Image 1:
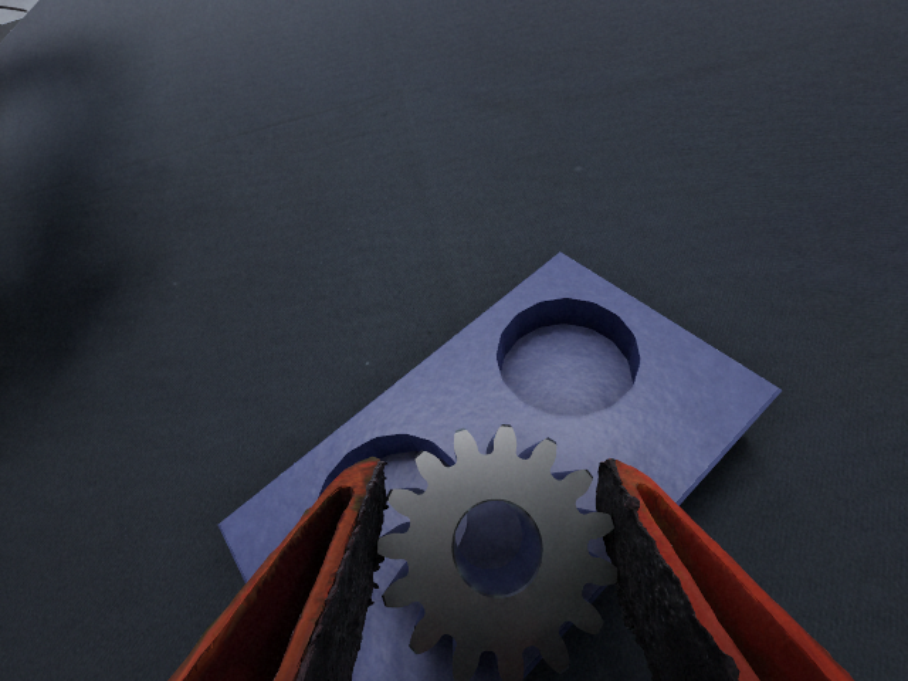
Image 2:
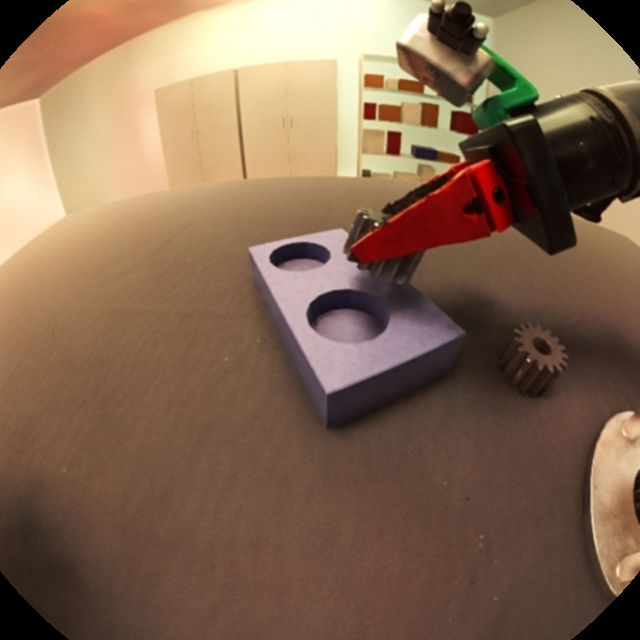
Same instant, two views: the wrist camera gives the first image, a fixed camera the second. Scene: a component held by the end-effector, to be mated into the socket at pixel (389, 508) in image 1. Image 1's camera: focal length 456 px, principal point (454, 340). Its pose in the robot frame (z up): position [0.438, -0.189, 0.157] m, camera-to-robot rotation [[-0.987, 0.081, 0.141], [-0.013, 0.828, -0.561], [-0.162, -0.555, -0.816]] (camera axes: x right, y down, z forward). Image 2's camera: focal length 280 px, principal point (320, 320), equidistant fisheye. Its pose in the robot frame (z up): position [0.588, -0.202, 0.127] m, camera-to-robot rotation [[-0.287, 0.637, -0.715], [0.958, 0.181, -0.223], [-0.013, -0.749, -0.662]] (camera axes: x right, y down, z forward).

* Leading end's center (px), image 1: (488, 532)
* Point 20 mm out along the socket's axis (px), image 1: (365, 487)
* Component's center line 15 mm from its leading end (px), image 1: (493, 540)
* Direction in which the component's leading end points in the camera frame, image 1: [0.01, 0.30, 0.95]
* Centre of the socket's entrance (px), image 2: (348, 313)
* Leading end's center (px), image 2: (376, 263)
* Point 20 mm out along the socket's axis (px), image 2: (350, 281)
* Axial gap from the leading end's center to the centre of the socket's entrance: 16.1 mm
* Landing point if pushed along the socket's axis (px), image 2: (374, 286)
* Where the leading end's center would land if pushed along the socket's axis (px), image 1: (494, 545)

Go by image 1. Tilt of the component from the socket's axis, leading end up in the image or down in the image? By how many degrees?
16.8° up

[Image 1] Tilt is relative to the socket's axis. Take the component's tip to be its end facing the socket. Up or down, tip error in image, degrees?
Up 16.8°

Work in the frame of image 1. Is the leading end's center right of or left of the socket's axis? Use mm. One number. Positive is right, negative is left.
+28.6

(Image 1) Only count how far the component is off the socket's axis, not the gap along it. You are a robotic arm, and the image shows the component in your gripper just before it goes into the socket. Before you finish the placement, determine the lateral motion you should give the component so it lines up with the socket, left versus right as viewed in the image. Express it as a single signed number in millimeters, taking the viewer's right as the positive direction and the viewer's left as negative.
-28.6 mm

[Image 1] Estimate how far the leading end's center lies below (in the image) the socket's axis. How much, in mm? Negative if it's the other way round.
+10.2

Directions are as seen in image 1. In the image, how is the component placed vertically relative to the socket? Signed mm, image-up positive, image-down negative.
-10.2 mm

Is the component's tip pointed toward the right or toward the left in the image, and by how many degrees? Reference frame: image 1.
Toward the left, 8.3°

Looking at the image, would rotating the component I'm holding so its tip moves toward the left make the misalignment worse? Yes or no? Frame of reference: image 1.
Yes
